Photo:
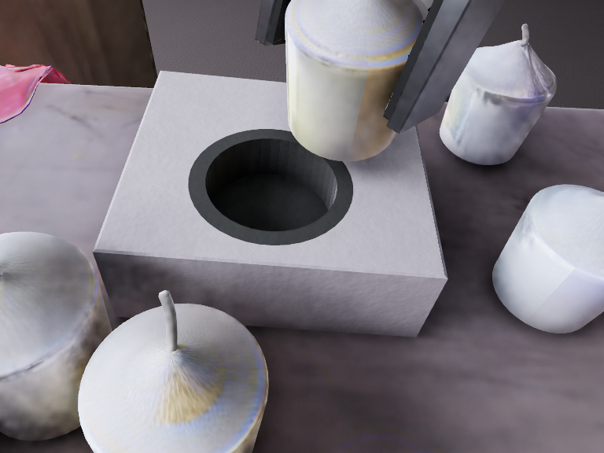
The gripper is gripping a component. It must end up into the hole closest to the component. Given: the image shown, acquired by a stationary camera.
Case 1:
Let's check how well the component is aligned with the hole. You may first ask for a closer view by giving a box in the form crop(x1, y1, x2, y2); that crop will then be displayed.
crop(160, 0, 530, 370)
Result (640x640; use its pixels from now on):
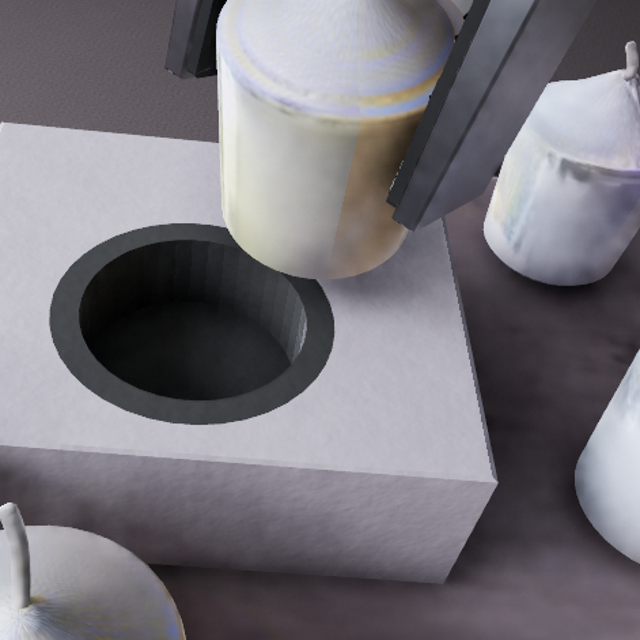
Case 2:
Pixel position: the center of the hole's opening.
[194, 313]
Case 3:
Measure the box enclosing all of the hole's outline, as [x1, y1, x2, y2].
[79, 240, 306, 400]
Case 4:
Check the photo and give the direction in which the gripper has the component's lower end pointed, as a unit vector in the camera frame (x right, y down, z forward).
[-0.04, 0.53, 0.85]
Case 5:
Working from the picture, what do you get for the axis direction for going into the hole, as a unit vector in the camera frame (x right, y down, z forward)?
[-0.09, 0.65, 0.75]
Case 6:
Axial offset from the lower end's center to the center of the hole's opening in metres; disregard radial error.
0.0095 m
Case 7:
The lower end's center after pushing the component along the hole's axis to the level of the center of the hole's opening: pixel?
[307, 253]
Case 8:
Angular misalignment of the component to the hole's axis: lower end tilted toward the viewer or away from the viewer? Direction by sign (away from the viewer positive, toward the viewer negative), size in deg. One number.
9
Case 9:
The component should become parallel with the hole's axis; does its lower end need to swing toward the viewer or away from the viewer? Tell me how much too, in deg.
Toward, 9°
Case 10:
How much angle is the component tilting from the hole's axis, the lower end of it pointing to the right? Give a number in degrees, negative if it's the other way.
2
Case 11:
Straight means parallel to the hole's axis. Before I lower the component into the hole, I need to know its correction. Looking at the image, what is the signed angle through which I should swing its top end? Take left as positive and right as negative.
-2°
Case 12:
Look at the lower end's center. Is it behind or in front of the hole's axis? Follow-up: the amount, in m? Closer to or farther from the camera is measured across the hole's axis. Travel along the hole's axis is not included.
Behind, 0.0203 m
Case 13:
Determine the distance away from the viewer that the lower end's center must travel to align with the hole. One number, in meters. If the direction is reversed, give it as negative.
-0.0203
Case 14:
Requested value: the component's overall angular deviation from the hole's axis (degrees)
9°
